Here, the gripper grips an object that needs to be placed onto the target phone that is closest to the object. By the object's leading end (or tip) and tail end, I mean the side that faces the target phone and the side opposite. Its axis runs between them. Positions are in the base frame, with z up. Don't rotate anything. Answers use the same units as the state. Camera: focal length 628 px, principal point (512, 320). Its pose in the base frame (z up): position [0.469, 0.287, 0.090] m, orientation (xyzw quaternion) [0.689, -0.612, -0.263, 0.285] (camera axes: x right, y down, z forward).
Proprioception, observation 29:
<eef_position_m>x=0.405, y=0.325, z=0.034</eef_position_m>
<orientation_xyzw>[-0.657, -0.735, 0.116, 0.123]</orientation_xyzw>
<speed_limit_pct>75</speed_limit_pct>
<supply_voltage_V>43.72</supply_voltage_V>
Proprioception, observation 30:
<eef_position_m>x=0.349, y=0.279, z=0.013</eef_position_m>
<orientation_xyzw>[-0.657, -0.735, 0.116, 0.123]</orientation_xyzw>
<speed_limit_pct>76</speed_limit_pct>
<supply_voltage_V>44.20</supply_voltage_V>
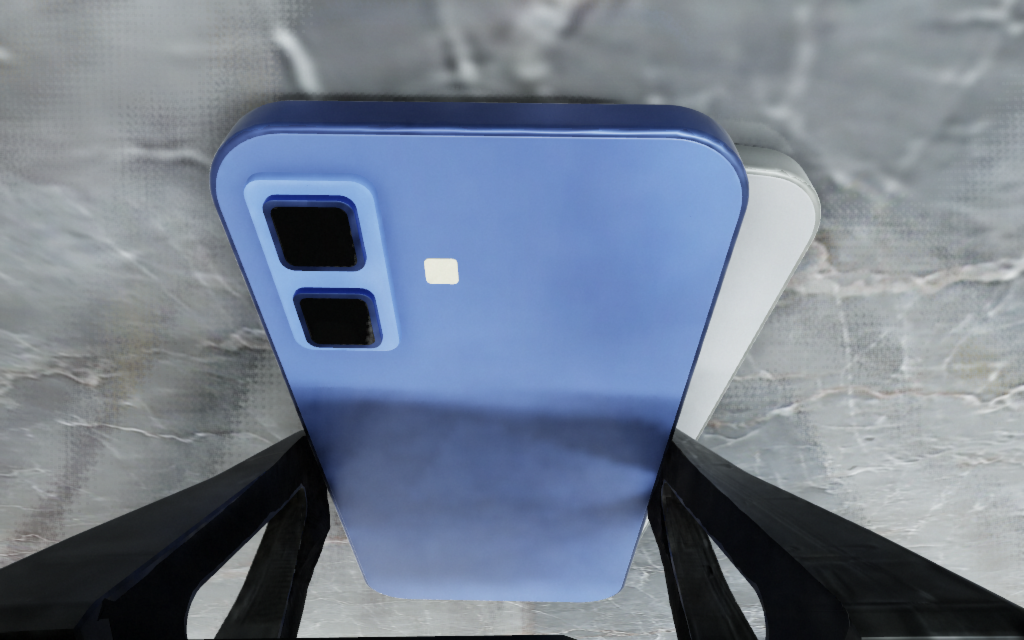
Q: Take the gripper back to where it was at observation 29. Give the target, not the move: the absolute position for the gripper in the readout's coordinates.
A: x=0.405, y=0.325, z=0.034
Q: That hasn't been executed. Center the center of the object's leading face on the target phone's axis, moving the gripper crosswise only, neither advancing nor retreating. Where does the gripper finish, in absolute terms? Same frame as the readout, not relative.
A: x=0.340, y=0.266, z=0.013
